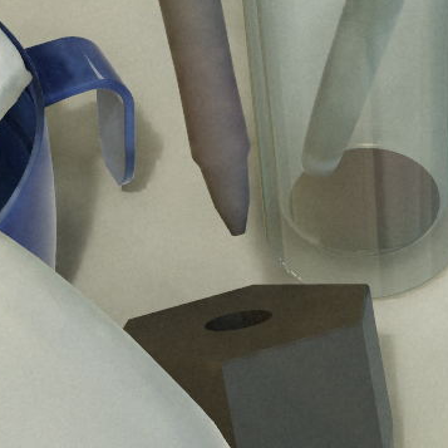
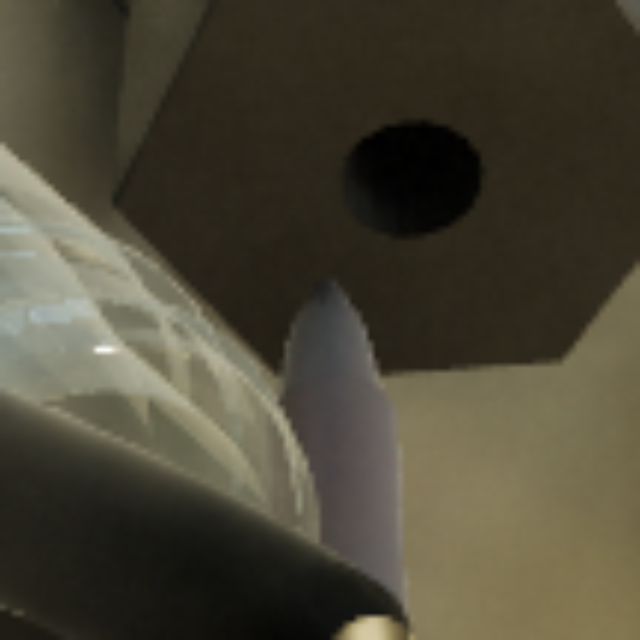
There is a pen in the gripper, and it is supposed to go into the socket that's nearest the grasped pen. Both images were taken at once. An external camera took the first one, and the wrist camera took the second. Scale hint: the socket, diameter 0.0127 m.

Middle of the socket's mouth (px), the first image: (238, 320)
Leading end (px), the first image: (238, 233)
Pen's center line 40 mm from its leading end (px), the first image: (194, 24)
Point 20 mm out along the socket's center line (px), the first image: (218, 215)
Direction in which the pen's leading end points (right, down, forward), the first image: [0.20, 0.94, 0.27]
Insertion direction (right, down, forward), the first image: [0.18, 0.96, 0.21]
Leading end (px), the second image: (324, 289)
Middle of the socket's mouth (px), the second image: (410, 180)
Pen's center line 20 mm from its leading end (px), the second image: (333, 464)
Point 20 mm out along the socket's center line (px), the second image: (409, 344)
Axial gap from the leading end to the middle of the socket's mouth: 14.6 mm
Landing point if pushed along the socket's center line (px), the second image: (328, 171)
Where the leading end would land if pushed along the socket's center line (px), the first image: (252, 308)
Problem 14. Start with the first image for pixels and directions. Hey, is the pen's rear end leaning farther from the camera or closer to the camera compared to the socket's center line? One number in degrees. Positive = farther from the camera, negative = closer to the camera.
-3
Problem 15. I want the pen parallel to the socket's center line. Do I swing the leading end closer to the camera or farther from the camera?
Closer
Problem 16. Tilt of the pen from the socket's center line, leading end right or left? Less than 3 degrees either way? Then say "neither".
neither
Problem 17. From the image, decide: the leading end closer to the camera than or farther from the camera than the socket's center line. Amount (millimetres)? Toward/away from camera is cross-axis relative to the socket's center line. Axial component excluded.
Farther, 6.8 mm
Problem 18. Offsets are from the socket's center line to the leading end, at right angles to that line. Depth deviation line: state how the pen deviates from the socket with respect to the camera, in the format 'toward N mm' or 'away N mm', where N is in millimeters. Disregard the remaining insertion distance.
away 6.8 mm
